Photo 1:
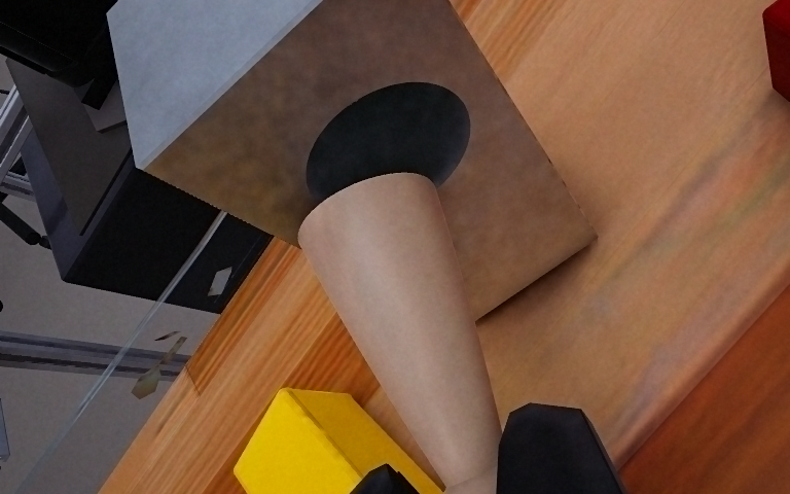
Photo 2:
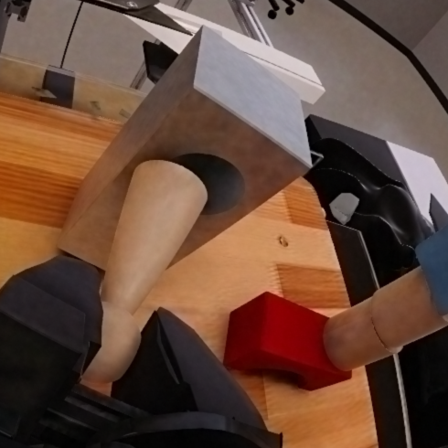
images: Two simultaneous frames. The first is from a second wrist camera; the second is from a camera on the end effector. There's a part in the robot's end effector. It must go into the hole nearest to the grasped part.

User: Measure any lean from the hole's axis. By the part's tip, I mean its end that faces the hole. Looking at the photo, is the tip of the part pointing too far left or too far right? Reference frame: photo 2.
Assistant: It's pointing too far right.
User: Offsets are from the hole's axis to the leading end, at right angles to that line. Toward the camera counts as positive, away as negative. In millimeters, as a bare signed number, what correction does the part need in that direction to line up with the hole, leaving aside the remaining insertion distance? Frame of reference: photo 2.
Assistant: -2
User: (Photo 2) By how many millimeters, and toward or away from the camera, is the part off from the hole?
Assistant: 2 mm toward the camera.
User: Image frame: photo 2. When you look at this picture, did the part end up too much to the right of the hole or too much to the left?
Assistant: left
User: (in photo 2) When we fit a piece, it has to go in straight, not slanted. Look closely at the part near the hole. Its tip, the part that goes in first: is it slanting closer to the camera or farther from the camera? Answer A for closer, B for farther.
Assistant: A
